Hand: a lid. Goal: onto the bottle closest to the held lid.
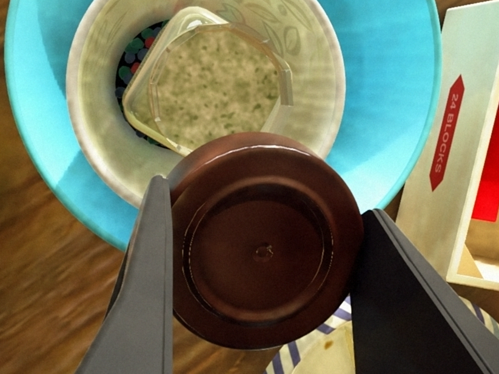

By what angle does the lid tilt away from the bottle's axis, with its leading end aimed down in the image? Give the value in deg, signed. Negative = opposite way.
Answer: -7

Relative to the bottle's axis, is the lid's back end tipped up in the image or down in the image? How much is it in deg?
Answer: Down, 7°

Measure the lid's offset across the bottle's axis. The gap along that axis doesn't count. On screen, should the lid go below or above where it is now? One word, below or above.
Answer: above

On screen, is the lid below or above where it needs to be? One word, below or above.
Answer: below
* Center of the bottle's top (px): [224, 95]
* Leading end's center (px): [250, 231]
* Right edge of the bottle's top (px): [294, 94]
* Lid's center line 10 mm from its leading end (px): [259, 248]
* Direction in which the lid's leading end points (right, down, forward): [-0.21, -0.23, 0.95]
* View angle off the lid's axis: 24°

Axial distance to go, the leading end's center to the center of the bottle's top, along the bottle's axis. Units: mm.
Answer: Unclear from nearly end-on: roughly 30 to 48 mm. A look from the side would settle it.
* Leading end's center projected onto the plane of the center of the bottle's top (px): [224, 200]
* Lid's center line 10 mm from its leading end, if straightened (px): [259, 242]
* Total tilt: 8°
